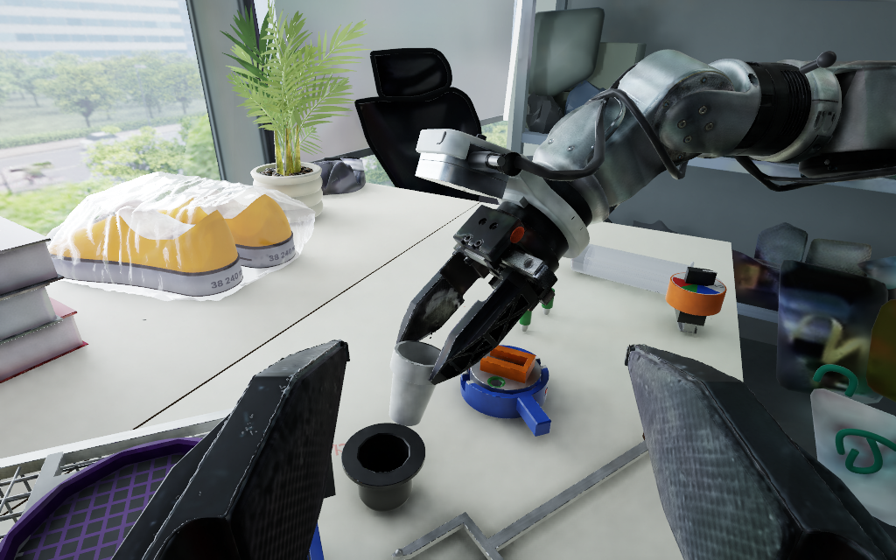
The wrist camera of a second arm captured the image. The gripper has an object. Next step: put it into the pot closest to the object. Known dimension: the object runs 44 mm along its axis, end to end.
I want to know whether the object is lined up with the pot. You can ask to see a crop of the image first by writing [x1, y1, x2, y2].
[320, 300, 530, 510]
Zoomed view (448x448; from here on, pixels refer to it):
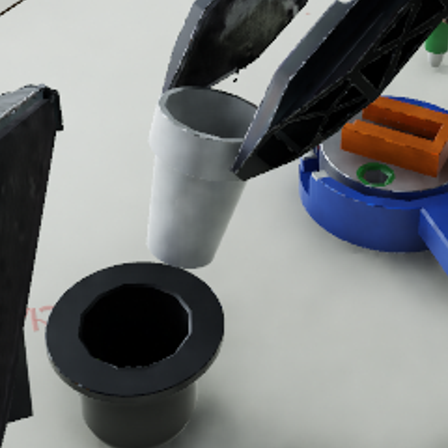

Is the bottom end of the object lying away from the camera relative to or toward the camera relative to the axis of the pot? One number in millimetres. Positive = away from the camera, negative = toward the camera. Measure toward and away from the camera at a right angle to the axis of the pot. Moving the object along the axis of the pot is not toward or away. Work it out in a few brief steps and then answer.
Bottom at [180, 248], pot at [135, 323]
Gap along the axis ≈ 13.2 mm
Pushed straight in, it lands at [181, 283]
Its miss has a component of 36.6 px away from the camera
Scale that way ≈ 2.55 px/mm
Offset = 36.6 / 2.55 = 14.4 mm
=> 14.4

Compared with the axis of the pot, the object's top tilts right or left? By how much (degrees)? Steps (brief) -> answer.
Bottom at [180, 248]
30 mm back along its center line: [204, 157]
If it were straight, that would be at [178, 164]
The difference has a component of 26.5 px right
At about 3.6 px/mm, that's 26.5 / 3.6 = 7.4 mm
Its top leans asin(7.4 / 30) = 14° that way, so its bottom points left
=> right, 14°

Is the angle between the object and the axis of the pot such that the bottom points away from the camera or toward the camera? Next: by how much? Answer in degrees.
toward, 8°
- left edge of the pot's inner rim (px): [80, 327]
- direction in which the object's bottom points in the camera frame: [-0.25, 0.93, 0.27]
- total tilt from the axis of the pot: 16°
